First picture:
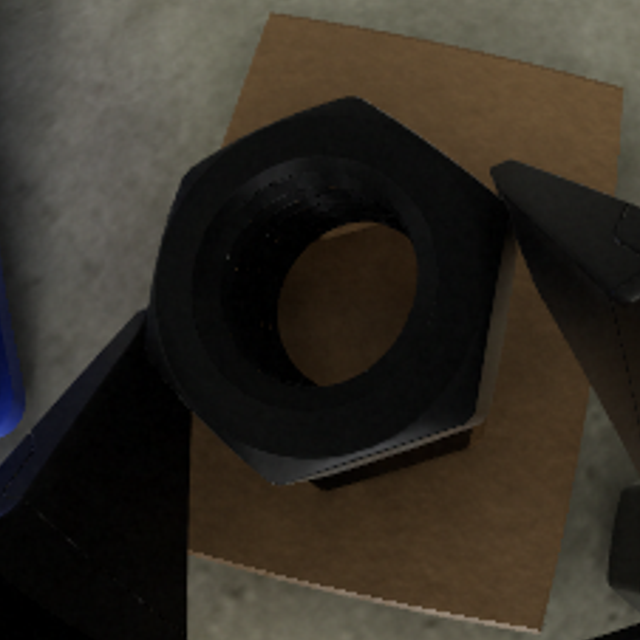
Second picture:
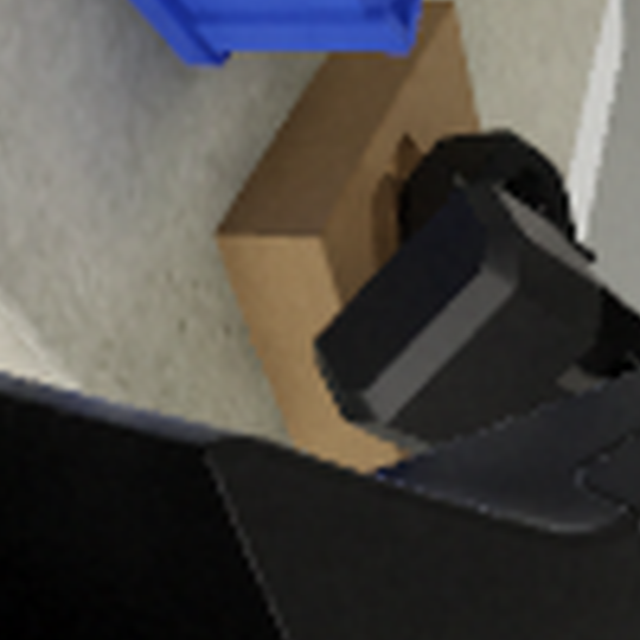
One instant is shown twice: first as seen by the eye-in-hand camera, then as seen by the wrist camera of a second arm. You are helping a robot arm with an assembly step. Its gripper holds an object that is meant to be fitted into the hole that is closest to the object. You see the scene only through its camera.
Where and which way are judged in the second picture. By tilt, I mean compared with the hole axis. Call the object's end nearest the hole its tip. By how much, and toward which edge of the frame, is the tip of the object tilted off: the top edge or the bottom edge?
4.7° toward the bottom edge
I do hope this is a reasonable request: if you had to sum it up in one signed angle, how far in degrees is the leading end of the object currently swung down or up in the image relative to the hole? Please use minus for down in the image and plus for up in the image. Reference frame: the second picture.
-4.7°
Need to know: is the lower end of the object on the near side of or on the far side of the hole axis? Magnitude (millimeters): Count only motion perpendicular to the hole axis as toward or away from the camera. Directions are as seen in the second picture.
0.6 mm to the far side
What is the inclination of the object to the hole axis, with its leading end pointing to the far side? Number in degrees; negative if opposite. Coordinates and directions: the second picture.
16.4
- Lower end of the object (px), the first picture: (360, 309)
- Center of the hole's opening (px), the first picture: (360, 333)
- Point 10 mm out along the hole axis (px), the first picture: (361, 320)
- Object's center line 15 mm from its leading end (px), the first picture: (336, 296)
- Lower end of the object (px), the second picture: (451, 241)
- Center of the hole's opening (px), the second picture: (411, 243)
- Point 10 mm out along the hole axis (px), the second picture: (440, 244)
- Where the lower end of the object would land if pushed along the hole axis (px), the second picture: (411, 240)
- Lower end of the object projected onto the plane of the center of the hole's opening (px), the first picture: (359, 328)
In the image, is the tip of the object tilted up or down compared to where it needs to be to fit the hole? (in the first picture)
up
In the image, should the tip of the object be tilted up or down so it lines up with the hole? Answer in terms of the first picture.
down
